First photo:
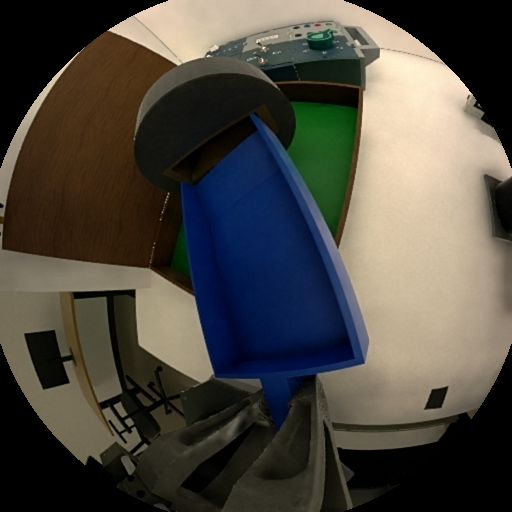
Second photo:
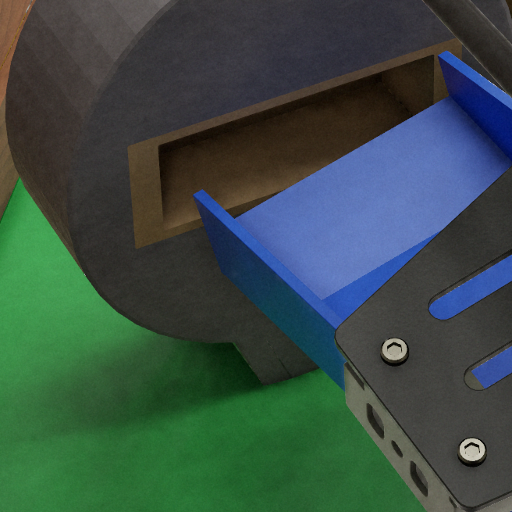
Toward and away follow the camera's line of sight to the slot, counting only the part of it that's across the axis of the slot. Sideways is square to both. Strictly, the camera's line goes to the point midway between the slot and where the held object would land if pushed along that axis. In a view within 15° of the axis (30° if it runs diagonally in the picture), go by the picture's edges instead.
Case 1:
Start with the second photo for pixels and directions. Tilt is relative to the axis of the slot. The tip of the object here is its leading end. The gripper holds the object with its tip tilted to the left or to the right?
The tip is tilted to the left.
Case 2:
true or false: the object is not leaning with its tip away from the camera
false
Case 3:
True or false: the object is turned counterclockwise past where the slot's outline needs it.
True
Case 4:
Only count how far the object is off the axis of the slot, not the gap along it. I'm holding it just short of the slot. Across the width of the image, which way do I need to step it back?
To the left.
